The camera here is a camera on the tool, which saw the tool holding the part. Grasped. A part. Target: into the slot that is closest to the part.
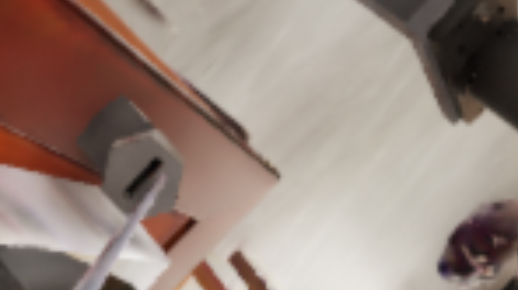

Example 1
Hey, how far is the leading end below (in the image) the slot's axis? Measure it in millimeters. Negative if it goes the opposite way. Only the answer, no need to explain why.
5.9
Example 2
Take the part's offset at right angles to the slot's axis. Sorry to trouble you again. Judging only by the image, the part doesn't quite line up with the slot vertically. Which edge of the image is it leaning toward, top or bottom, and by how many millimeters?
Bottom, 5.9 mm
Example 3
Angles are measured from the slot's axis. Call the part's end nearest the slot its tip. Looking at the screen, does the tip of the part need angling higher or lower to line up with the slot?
Higher
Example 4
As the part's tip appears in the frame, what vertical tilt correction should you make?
Tip tilted up
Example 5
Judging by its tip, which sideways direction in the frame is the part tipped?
Right
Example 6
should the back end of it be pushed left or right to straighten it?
right
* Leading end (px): (148, 195)
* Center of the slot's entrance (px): (141, 179)
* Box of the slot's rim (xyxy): [119, 156, 163, 202]
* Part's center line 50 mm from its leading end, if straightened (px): (142, 220)
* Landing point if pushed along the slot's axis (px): (148, 194)
